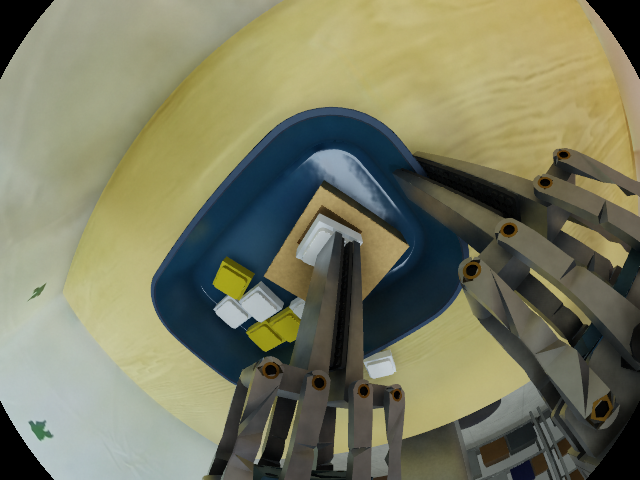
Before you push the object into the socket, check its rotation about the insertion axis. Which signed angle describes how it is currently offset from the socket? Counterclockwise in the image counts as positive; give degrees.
+2°
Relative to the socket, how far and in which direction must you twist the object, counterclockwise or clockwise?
Twist it 2° clockwise.
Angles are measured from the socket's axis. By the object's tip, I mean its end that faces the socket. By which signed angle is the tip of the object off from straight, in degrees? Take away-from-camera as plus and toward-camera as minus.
-12°
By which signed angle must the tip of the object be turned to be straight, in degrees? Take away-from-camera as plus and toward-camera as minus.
+12°
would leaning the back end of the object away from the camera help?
no
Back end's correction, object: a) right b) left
b
